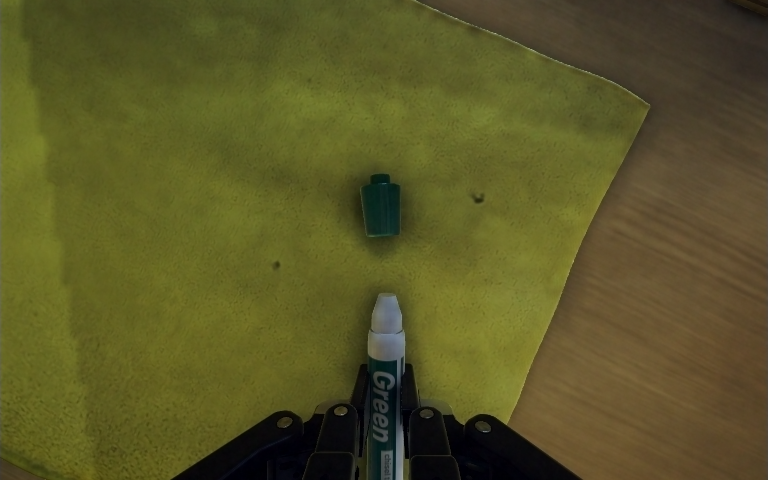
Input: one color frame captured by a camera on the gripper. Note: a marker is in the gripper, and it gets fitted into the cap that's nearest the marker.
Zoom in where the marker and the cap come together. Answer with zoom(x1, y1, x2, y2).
zoom(250, 210, 480, 440)
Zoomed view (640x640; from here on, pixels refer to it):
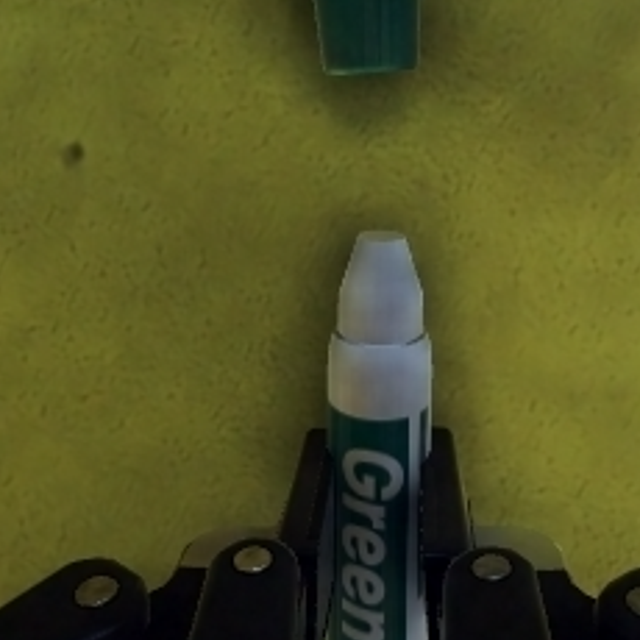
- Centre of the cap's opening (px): (371, 71)
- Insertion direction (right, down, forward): [-0.06, -1.00, -0.04]
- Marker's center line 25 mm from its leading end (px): (379, 379)
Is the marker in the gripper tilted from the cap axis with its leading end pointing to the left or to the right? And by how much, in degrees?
4.2° right
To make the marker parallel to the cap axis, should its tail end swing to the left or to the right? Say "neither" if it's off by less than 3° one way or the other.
Right
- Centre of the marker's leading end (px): (381, 235)
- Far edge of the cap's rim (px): (371, 70)
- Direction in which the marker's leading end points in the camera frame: [0.01, -1.00, -0.05]
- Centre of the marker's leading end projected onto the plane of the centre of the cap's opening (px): (371, 71)
